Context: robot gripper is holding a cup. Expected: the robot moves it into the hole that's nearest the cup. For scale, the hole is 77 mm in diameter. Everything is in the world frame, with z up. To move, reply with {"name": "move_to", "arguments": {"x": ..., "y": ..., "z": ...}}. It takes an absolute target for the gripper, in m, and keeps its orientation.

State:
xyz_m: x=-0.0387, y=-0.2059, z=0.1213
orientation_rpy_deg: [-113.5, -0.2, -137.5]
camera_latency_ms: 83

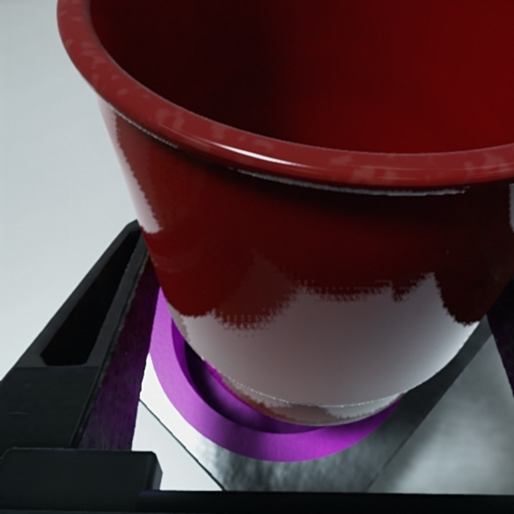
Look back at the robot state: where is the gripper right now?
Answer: x=-0.0387, y=-0.2059, z=0.1213
